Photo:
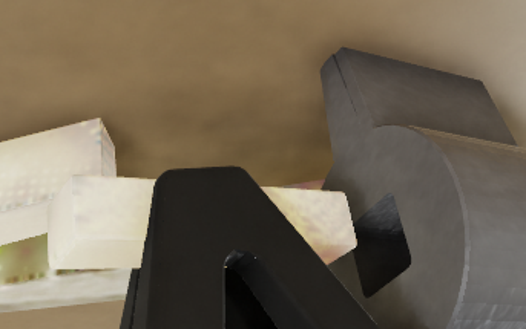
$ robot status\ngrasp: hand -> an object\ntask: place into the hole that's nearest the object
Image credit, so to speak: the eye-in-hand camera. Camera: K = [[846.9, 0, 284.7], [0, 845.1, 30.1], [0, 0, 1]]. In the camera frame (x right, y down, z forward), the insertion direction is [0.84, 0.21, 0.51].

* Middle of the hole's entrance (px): (378, 245)
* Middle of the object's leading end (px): (339, 228)
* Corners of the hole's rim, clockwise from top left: (346, 227), (391, 190), (413, 266), (364, 300)
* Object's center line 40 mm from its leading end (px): (107, 222)
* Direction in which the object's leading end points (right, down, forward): [0.86, 0.14, 0.49]
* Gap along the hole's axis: 7.0 mm
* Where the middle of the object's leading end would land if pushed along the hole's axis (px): (372, 232)
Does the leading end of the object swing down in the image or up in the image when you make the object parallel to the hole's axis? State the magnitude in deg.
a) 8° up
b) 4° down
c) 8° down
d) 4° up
b
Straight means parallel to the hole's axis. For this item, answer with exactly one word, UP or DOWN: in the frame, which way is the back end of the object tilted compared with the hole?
DOWN
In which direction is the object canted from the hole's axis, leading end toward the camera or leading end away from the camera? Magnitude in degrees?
Toward, 2°
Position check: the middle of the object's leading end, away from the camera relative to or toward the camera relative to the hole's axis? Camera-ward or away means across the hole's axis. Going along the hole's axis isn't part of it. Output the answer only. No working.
Away
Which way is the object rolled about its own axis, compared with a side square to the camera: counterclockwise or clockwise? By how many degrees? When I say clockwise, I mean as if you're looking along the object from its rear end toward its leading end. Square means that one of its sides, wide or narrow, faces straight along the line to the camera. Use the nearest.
Counterclockwise, 24°
